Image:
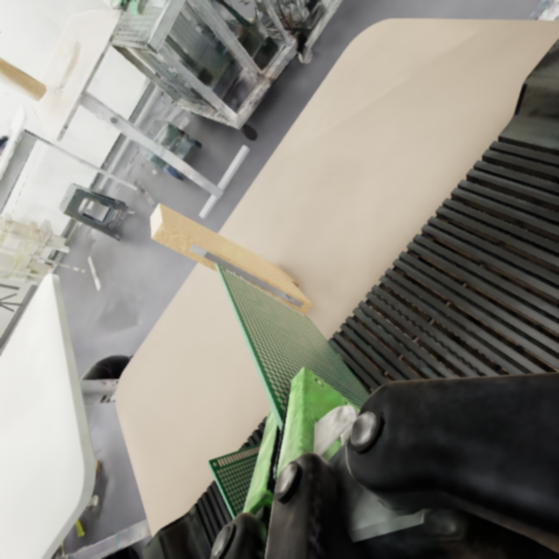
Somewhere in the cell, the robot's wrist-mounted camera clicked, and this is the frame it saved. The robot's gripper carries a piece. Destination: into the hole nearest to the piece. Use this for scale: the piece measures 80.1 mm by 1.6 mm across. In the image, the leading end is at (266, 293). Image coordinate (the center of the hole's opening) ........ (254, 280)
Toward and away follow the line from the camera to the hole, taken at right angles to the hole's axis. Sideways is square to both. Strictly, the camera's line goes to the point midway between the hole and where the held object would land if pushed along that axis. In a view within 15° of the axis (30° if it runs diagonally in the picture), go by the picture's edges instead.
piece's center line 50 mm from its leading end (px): (296, 339)
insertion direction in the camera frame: [-0.38, -0.46, 0.80]
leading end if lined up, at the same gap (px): (265, 296)
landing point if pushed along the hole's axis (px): (255, 277)
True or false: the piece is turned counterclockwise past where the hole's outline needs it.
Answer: False
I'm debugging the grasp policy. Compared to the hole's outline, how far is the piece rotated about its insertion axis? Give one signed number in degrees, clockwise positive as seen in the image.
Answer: 2°
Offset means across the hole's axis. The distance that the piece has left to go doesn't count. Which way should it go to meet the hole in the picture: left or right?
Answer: Left
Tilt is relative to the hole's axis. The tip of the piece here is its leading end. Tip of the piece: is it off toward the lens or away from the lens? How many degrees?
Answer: Away from the lens, 4°
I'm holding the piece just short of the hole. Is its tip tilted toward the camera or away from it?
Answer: Away from the camera.
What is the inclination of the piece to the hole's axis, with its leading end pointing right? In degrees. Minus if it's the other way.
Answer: 1
